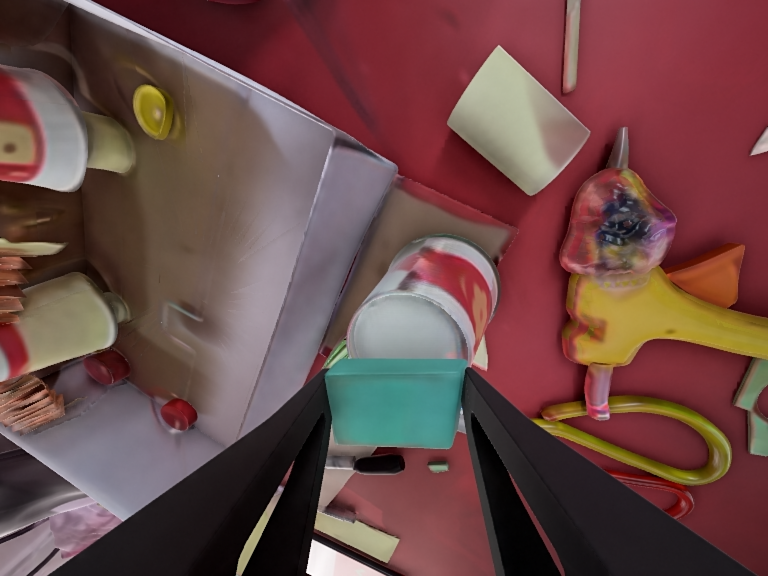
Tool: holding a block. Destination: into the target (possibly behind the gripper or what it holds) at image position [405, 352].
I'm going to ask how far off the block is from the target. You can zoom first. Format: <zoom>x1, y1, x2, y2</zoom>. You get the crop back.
<zoom>300, 250, 560, 510</zoom>
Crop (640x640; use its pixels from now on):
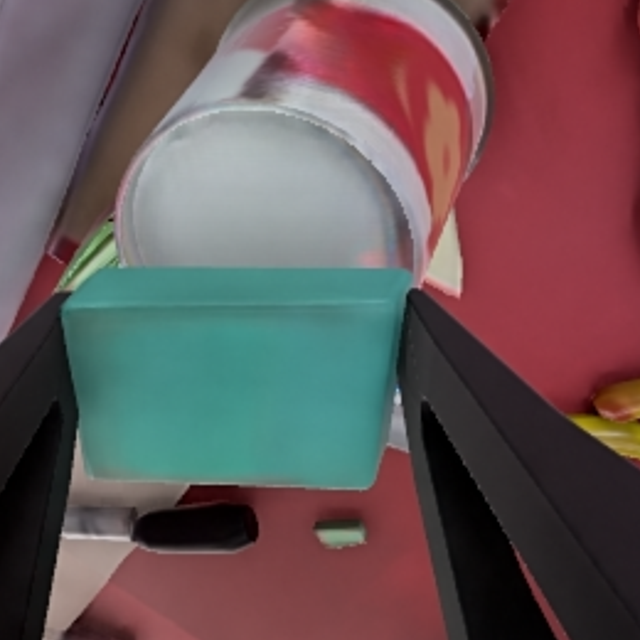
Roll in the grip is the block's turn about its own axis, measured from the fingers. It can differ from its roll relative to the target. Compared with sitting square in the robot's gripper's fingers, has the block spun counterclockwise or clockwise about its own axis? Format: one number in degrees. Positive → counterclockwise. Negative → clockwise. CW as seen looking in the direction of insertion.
-0.9
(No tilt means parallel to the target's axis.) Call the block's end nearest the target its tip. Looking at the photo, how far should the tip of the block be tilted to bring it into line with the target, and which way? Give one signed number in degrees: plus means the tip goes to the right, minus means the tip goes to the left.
15.8°
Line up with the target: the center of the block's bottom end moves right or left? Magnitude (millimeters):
left, 4.3 mm
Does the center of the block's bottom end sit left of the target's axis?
no
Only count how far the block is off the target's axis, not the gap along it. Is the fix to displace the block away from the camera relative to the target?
No
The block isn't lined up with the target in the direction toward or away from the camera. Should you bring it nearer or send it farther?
Nearer
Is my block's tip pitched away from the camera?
No.
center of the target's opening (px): [259, 252]
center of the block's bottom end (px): [248, 361]
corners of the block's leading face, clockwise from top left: [87, 262], [414, 264], [386, 445], [113, 440]
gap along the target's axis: 13.0 mm
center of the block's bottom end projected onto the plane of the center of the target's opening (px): [266, 310]
